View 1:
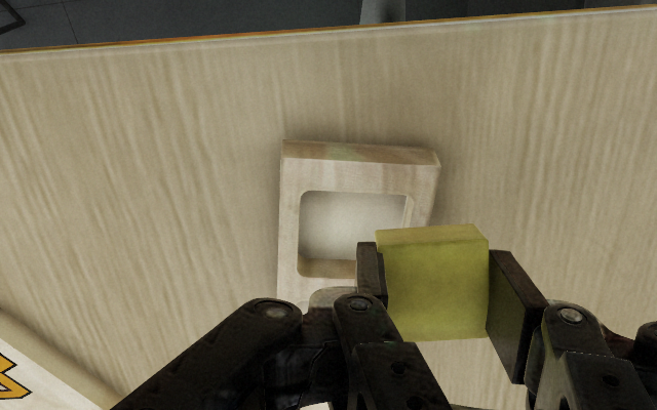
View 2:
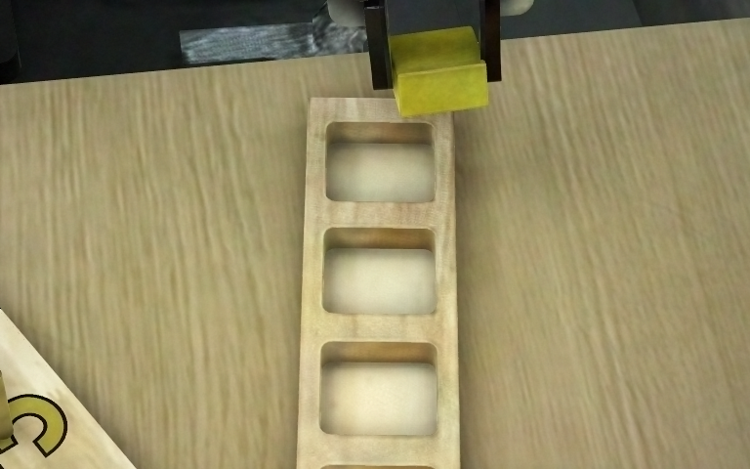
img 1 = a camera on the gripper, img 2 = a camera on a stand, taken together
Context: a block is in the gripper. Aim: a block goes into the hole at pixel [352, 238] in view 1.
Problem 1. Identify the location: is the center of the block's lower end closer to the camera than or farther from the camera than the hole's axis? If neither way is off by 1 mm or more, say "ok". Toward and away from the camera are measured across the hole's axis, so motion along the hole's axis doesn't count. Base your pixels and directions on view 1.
Closer

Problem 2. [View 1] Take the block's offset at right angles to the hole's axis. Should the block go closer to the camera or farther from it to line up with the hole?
Farther

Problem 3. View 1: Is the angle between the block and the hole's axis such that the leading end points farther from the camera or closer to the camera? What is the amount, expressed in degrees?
19 deg farther

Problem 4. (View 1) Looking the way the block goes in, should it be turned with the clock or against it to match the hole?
With it

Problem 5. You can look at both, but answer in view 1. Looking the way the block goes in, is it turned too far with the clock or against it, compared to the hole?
Against it

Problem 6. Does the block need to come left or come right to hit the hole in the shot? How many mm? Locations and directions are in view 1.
Left, 21.9 mm

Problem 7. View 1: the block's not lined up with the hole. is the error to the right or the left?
to the right

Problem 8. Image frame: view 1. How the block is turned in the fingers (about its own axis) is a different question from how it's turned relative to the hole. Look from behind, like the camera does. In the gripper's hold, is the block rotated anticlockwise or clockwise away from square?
It's rotated anticlockwise by 7 degrees.

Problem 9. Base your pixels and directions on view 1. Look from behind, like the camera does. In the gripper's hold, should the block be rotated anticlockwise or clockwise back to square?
It should be rotated clockwise by 7 degrees.
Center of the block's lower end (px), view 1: (425, 271)
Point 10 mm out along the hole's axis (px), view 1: (354, 255)
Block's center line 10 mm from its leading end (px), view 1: (430, 284)
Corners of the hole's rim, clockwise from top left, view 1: (300, 189), (415, 196), (398, 281), (294, 277)
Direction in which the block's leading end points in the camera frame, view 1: [0.02, -0.25, 0.97]
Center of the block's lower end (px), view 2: (438, 92)
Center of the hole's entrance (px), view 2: (380, 161)
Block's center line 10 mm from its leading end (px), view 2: (436, 67)
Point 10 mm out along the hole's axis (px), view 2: (380, 142)
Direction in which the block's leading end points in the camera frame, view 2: [0.08, 0.85, 0.53]
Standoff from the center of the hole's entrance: 27.6 mm
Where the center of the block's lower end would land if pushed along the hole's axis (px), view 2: (436, 145)
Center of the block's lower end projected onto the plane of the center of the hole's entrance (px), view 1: (411, 222)
